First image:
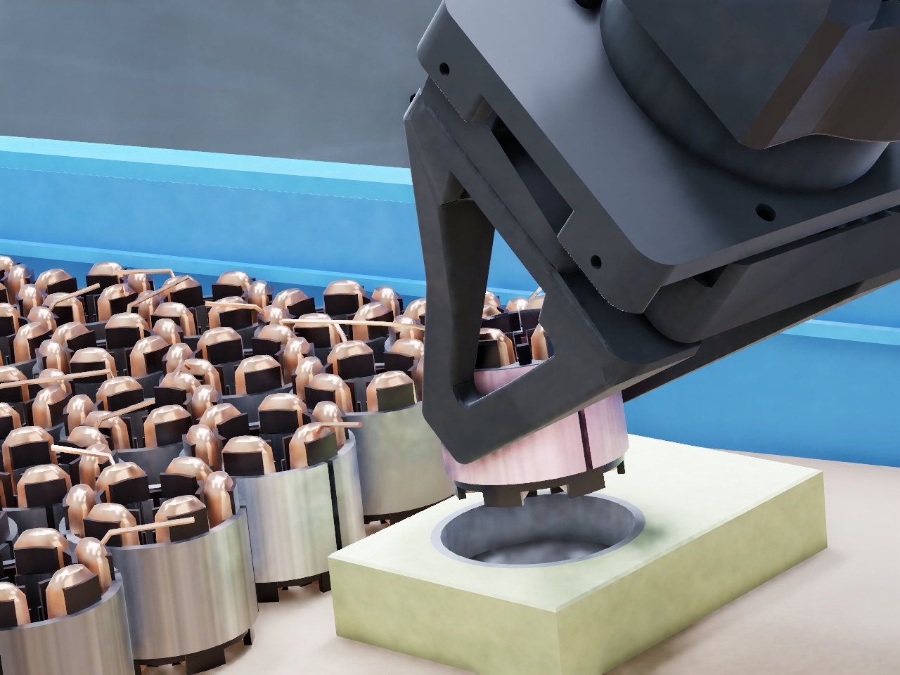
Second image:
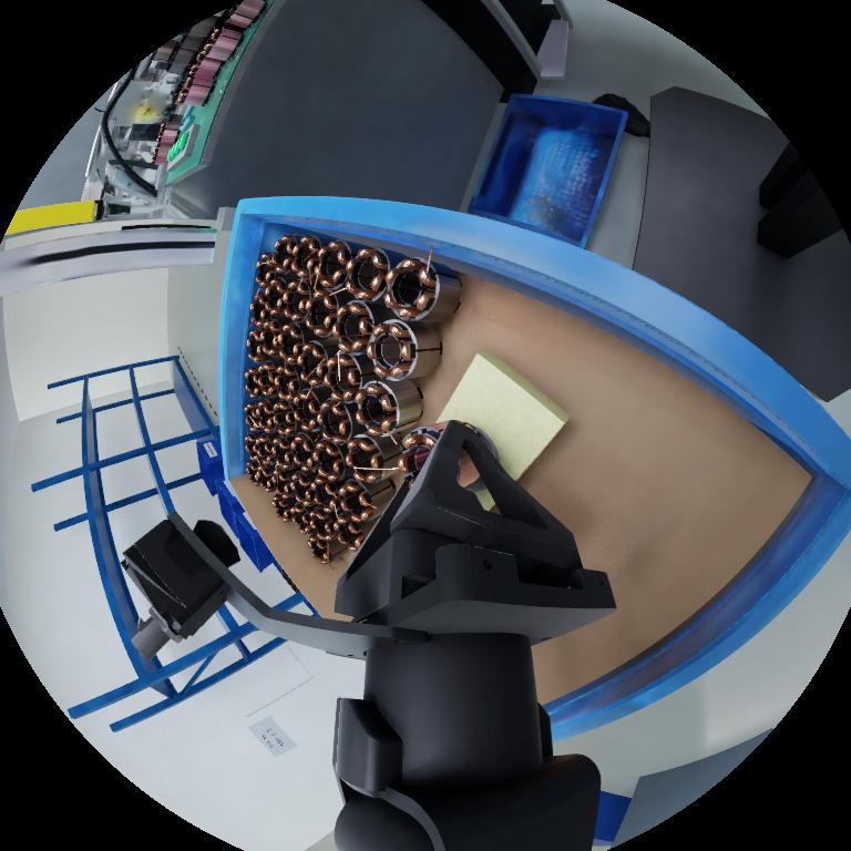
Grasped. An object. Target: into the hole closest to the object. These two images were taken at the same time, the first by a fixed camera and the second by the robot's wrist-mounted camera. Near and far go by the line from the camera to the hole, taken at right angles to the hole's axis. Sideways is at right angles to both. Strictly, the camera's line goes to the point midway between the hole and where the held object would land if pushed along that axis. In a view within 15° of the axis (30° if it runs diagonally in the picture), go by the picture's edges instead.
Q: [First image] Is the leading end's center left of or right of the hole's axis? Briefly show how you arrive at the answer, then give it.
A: Leading end at [540, 481], hole at [537, 528]
Gap along the axis ≈ 7.2 mm
Pushed straight in, it lands at [543, 515]
Its miss has a component of 7.2 px right
Scale that way ≈ 4.97 px/mm
Offset = 7.2 / 4.97 = 1.4 mm
=> right
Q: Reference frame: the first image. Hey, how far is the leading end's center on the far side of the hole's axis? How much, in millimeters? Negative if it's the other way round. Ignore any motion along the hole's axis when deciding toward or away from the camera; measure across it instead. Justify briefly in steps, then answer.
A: The first image: leading end at [540, 481], hole at [537, 528]
The second image: leading end at [460, 451], hole at [466, 458]
Let g be the gap along the axis, d the offset away from the first image's camera, and s the offset to the right in the first image
s ≈ 1.4 mm
In the first image it looks 9.3 mm out along the axis: 0.94 g + 0.35 d = 9.3
In the second image it looks -5.2 mm across the axis (down is positive): -0.85 d + 0.52 s = -5.2
Solving: g = 7.3 mm, d = 7.0 mm
=> 7.0
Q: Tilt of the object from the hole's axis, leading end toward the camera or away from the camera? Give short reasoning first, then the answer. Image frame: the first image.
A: If it were straight, the object would be seen about 70° from end-on
It's seen about 75° from end-on
Its tail end leans 75 - 70 = 5° away from the camera, so its leading end points toward the camera
=> toward
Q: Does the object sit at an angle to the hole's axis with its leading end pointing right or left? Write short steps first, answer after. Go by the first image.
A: Leading end at [540, 481]
30 mm back along its center line: [518, 337]
If it were straight, that would be at [528, 339]
The difference has a component of 9.2 px left
At about 5.02 px/mm, that's 9.2 / 5.02 = 1.8 mm
Its tail end leans asin(1.8 / 30) = 3° that way, so its leading end points right
=> right
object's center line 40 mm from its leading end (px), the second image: [413, 469]
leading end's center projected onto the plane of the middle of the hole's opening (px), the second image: [467, 447]
